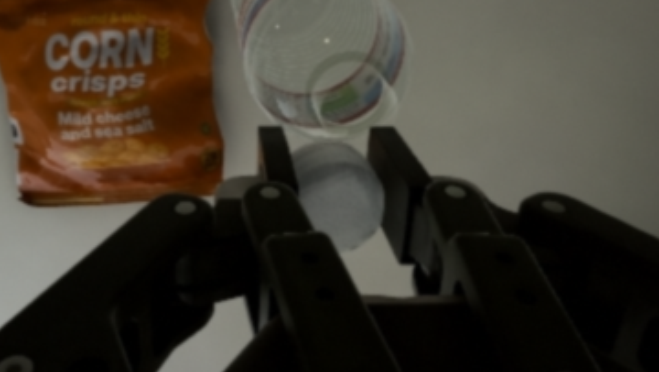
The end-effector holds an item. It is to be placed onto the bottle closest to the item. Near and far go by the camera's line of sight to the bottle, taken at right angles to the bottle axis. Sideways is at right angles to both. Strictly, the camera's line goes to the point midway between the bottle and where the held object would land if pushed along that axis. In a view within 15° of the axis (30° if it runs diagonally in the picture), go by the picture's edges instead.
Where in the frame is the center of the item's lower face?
[324, 186]

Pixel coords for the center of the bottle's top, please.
[348, 95]

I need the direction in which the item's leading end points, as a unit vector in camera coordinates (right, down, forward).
[-0.05, -0.29, 0.95]

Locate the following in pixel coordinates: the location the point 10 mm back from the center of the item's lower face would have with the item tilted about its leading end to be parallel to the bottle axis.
[331, 205]

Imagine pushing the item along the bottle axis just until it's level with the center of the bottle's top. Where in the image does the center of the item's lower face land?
[304, 132]

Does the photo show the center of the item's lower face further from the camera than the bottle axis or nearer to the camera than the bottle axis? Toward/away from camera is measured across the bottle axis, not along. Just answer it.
further

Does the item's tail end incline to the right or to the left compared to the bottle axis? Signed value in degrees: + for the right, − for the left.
2
